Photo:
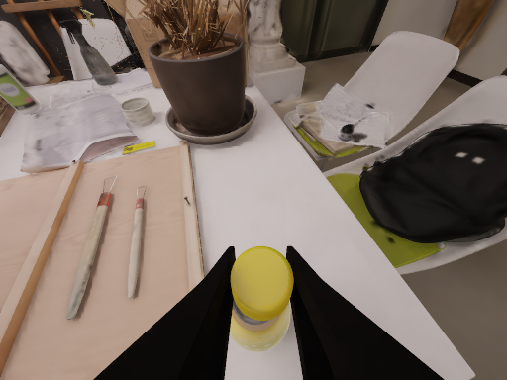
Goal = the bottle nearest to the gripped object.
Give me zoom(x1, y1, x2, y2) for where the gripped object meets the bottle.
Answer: zoom(210, 230, 320, 340)
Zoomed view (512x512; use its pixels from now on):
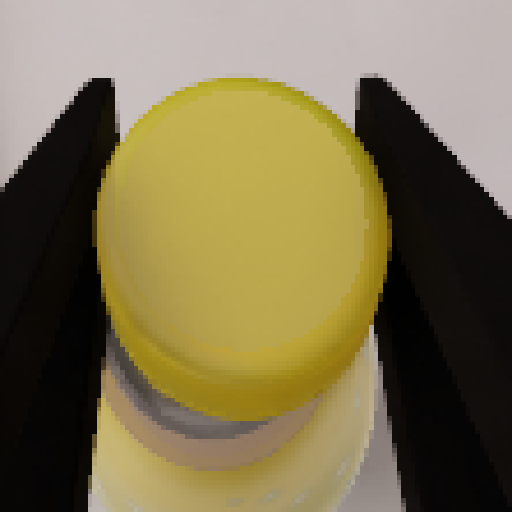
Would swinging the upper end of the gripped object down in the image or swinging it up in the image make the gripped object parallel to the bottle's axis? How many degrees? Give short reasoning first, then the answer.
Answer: Lower end at [239, 258]
10 mm back along its center line: [240, 232]
If it were straight, that would be at [240, 240]
The difference has a component of 8.8 px up in the image
At about 10.23 px/mm, that's 8.8 / 10.23 = 0.9 mm
Its upper end leans asin(0.9 / 10) = 5° that way, so its lower end points down in the image
So: 5° down
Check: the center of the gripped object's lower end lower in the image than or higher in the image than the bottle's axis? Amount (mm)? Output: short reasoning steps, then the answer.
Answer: Lower end at [239, 258], bottle at [210, 296]
Gap along the axis ≈ 3.2 mm
Pushed straight on, it lands at [239, 263]
Its miss has a component of 32.0 px up in the image
Scale that way ≈ 9.55 px/mm
Offset = 32.0 / 9.55 = 3.4 mm
So: 3.4 mm higher
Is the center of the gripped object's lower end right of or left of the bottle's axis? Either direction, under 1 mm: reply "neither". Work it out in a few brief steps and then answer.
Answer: Lower end at [239, 258], bottle at [210, 296]
Gap along the axis ≈ 3.2 mm
Pushed straight on, it lands at [239, 263]
Its miss has a component of 29.4 px right
Scale that way ≈ 8.54 px/mm
Offset = 29.4 / 8.54 = 3.4 mm
So: Right
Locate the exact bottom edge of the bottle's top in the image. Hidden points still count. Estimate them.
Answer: [211, 432]
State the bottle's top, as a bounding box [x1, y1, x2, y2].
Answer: [100, 180, 320, 430]
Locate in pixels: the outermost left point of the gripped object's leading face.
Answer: [105, 259]
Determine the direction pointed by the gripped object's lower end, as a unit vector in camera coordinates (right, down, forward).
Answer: [0.02, 0.67, 0.74]
